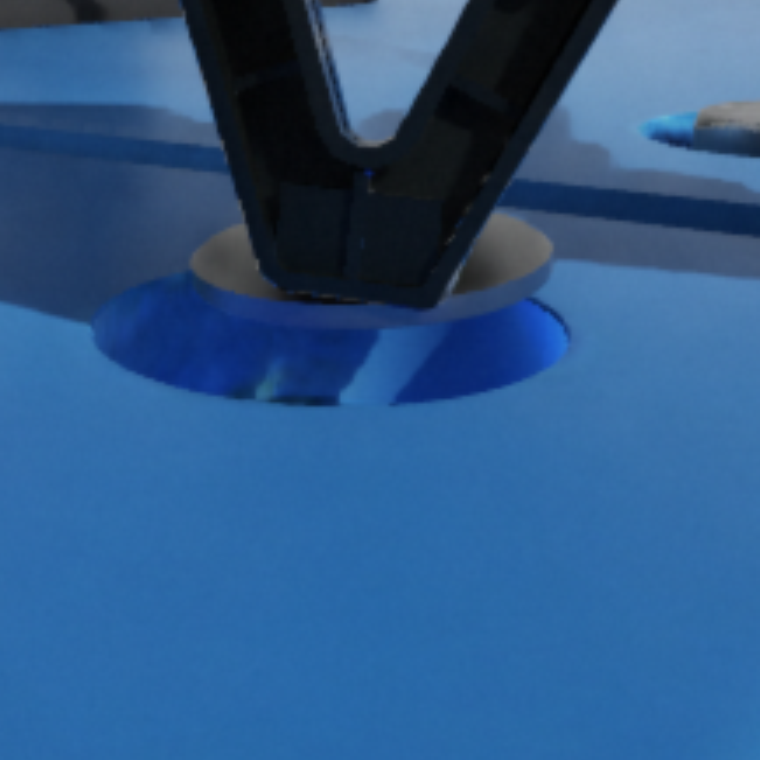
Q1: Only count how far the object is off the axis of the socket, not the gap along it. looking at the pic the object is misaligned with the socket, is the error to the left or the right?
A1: to the right

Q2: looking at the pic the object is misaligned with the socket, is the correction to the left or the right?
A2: to the left

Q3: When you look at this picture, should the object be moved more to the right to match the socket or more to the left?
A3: left

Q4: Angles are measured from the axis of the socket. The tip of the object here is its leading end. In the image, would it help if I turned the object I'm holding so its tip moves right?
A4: No

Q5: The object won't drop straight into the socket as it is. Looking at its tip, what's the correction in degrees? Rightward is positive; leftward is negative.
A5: -3°
